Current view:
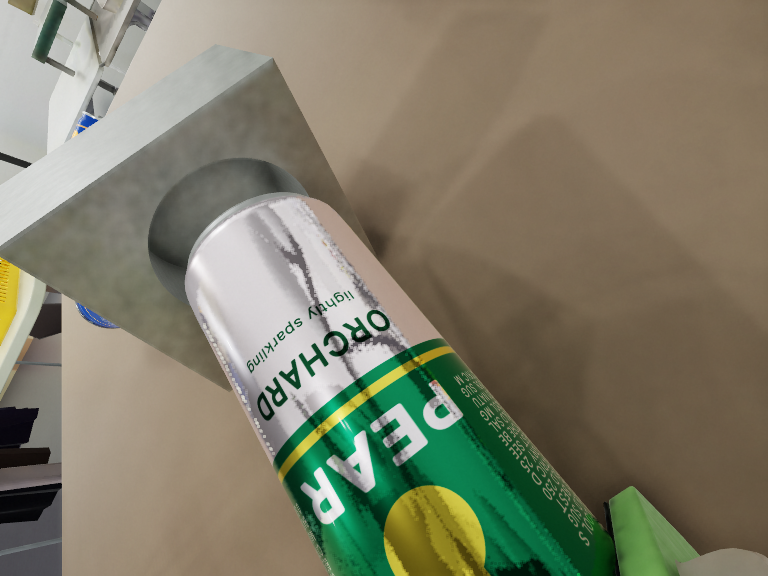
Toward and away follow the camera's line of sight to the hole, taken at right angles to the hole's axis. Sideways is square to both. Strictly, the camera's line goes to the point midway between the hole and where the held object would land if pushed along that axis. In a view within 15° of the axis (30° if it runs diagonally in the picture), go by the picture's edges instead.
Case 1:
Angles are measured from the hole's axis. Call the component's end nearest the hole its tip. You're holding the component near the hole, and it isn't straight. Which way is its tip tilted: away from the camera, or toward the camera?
toward
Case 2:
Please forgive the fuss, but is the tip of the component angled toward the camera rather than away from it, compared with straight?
Yes
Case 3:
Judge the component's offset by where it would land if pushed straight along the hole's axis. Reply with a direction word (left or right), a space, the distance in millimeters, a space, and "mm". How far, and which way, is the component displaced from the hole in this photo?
right 2.7 mm
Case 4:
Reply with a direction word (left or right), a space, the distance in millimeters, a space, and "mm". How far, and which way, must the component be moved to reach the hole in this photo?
left 2.7 mm
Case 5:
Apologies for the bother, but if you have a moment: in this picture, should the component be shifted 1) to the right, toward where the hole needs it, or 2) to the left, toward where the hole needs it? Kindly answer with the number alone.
2
